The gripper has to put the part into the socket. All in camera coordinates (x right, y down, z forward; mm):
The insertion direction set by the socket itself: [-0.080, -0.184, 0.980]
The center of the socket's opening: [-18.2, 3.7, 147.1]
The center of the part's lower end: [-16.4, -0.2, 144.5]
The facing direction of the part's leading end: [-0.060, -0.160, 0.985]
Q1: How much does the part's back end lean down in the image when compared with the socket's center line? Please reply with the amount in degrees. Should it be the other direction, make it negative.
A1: -1

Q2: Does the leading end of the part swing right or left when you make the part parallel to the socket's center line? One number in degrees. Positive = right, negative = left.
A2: -1

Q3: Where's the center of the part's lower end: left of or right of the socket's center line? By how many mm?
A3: 1.6 mm right

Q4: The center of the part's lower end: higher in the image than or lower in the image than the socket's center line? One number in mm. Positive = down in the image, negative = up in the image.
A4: -4.3
